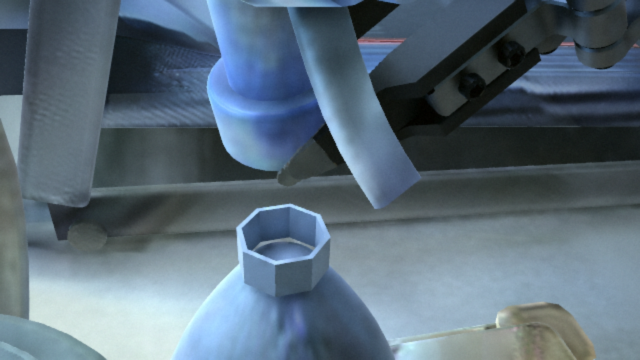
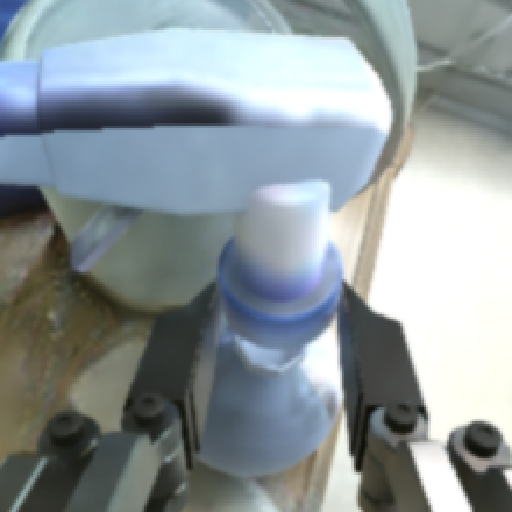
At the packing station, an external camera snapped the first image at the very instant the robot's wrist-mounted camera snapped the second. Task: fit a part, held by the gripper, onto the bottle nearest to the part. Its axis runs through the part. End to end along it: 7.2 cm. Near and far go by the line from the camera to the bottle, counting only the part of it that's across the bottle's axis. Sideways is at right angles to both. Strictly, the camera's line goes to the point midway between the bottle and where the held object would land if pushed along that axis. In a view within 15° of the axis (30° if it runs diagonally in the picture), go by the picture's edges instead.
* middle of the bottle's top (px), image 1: [283, 232]
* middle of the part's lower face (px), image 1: [286, 124]
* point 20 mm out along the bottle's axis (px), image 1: [283, 174]
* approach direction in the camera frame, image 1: [-0.03, 0.82, 0.57]
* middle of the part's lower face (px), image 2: [279, 298]
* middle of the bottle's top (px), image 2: [273, 333]
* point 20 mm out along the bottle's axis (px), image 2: [281, 316]
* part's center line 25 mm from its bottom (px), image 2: [281, 243]
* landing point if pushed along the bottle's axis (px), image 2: [266, 332]
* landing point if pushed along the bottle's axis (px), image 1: [286, 238]
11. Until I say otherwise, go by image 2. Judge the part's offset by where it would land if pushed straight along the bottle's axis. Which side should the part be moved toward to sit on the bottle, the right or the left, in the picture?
right
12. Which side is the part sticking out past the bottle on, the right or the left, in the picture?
left
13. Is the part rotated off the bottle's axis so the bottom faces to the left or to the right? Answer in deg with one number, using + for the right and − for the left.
11
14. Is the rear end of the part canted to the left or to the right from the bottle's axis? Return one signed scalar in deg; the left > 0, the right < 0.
11
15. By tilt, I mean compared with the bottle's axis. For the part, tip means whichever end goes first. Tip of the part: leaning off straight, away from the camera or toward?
Toward
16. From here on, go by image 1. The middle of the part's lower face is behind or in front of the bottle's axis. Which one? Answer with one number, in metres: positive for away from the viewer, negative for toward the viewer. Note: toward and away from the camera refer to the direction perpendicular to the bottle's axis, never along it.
-0.0026
